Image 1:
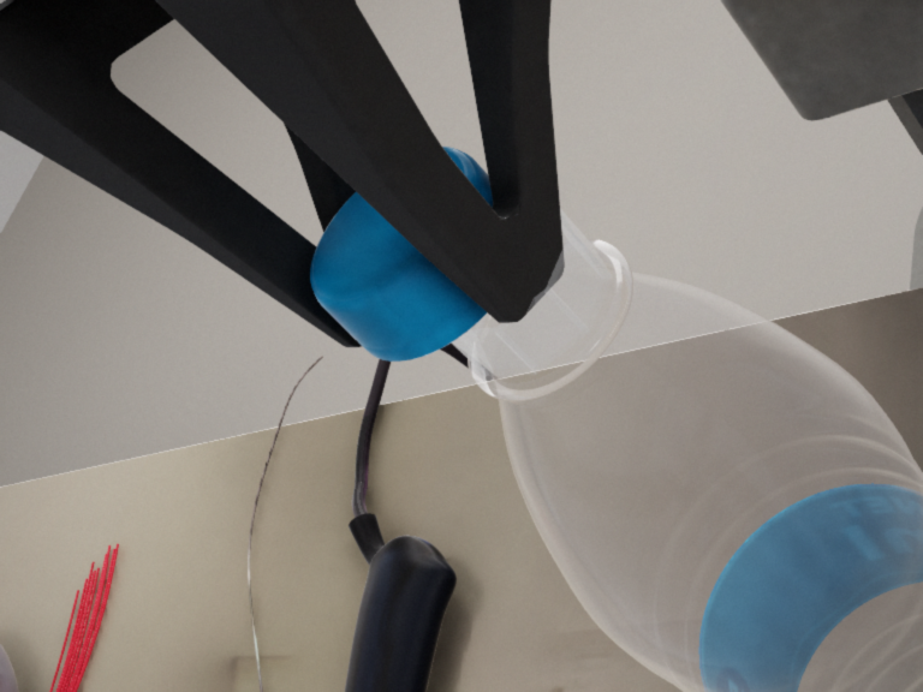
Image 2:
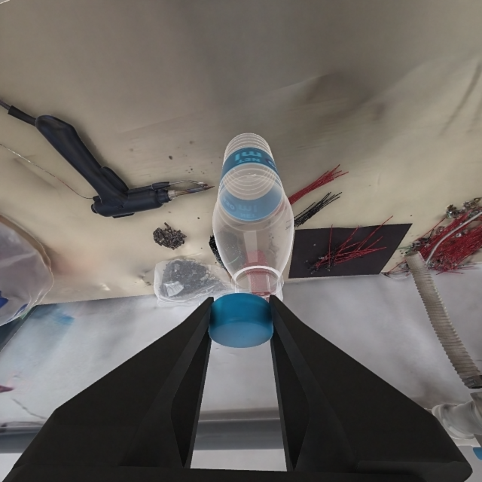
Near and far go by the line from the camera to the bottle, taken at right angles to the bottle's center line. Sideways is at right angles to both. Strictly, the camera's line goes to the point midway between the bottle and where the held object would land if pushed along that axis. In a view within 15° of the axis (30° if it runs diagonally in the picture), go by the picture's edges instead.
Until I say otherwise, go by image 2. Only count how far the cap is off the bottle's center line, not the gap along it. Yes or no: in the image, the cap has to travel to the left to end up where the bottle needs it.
No
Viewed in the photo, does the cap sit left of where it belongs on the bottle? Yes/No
Yes
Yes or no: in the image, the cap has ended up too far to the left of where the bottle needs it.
Yes
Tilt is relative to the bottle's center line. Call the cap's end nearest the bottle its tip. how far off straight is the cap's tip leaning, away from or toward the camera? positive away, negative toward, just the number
+2°
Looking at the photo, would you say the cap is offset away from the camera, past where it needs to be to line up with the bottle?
Yes
